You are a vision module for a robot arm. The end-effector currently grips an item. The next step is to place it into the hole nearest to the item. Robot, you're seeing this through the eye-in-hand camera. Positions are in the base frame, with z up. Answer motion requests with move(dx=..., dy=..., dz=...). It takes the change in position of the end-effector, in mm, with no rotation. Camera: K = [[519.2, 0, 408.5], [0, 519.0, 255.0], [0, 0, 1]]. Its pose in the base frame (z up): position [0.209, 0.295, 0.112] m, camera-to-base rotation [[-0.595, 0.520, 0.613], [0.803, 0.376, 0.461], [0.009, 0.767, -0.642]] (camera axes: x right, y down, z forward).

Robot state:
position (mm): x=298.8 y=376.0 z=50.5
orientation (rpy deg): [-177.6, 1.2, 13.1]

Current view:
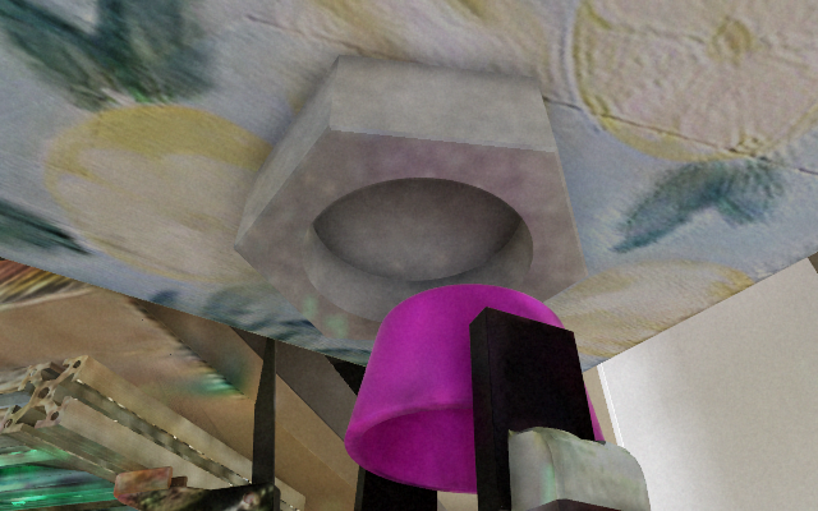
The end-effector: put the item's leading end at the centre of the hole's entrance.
move(dx=-5.5, dy=-22.0, dz=-9.5)

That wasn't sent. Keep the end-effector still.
move(dx=0.0, dy=0.0, dz=0.0)
